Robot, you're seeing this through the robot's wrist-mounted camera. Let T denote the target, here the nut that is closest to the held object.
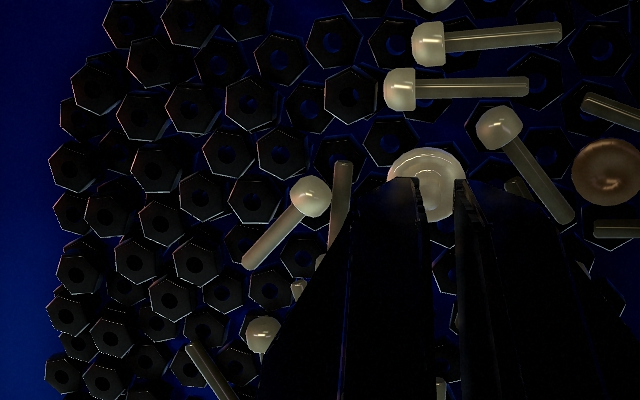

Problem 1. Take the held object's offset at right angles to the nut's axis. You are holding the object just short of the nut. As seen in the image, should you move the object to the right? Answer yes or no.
Yes
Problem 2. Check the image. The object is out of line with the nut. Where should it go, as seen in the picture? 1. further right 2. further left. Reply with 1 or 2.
1
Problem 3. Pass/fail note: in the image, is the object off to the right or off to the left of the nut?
Off to the left
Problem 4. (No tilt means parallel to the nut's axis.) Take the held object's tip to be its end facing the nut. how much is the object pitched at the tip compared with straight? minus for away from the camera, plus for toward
+7°
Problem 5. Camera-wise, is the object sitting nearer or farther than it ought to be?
farther
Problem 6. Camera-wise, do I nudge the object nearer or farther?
nearer
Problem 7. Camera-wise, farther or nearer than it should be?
Farther
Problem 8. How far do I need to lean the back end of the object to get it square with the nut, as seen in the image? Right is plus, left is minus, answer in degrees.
-10°
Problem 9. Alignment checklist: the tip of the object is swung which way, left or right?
left
